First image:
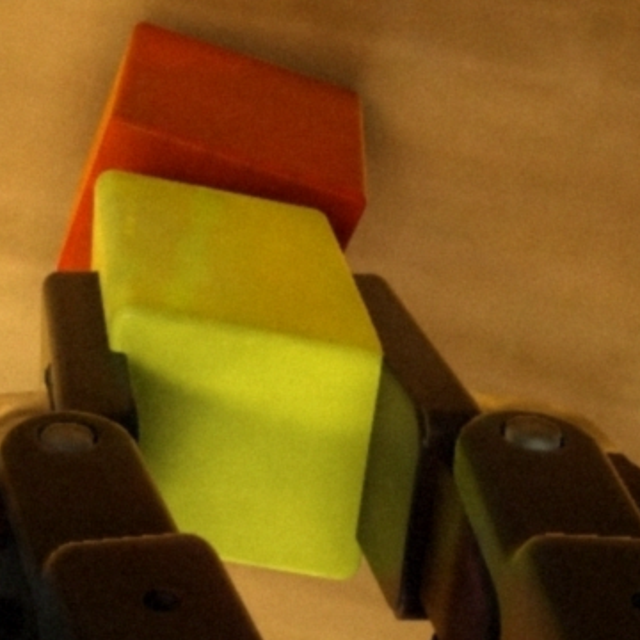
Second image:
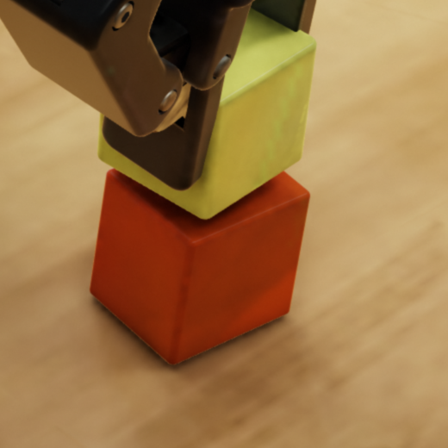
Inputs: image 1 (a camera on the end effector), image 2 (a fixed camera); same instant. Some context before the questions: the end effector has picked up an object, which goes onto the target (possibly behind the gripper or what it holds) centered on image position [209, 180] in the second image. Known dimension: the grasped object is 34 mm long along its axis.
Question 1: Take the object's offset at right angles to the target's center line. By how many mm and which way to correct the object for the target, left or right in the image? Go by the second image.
2.8 mm right
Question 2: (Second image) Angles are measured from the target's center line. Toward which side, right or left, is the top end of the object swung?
left
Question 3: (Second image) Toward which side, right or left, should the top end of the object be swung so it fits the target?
right
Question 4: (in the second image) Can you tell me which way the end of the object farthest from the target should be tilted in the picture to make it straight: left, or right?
Right
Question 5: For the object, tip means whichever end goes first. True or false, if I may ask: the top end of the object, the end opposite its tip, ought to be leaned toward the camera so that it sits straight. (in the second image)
False
